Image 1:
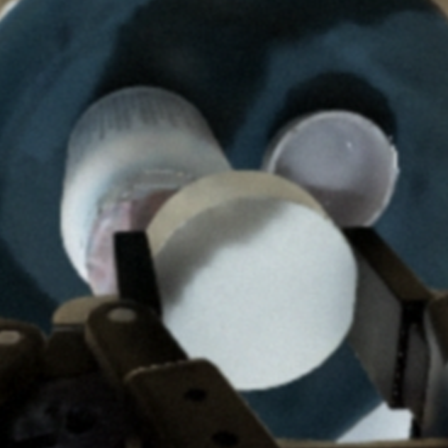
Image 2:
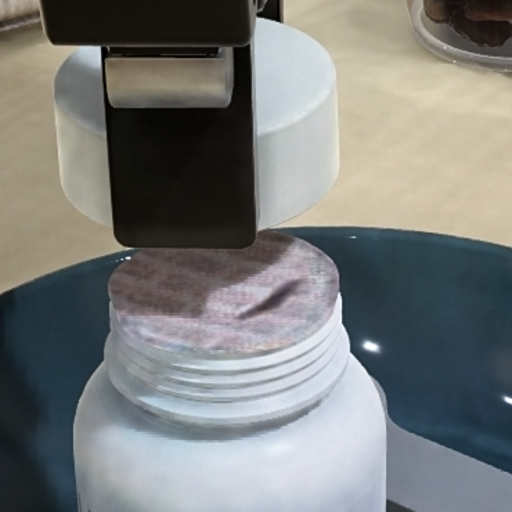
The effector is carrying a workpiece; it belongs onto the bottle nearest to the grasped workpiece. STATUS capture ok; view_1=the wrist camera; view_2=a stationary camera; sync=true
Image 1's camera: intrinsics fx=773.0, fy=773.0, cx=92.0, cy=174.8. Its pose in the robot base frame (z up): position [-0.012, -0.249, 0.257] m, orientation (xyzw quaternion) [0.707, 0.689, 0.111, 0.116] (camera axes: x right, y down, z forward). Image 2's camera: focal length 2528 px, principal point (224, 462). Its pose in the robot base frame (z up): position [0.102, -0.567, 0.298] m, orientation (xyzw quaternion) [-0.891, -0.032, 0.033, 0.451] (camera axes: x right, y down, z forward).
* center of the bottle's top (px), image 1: (162, 262)
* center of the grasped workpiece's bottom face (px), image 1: (237, 263)
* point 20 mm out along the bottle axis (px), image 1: (170, 301)
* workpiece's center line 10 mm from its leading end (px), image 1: (246, 283)
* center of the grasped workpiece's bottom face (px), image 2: (199, 169)
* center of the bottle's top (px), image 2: (222, 286)
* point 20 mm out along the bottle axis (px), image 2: (218, 173)
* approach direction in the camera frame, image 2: [0.03, 0.81, 0.59]
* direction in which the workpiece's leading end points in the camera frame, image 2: [0.05, 0.81, 0.59]
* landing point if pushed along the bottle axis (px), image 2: (202, 233)
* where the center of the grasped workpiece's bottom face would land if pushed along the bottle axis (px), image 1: (228, 243)

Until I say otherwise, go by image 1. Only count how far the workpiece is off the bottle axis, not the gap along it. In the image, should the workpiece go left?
Yes

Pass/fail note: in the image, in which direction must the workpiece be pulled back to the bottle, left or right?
Left

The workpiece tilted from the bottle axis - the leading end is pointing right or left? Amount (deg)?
0°

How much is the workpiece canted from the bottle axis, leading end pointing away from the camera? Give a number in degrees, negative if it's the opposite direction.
1
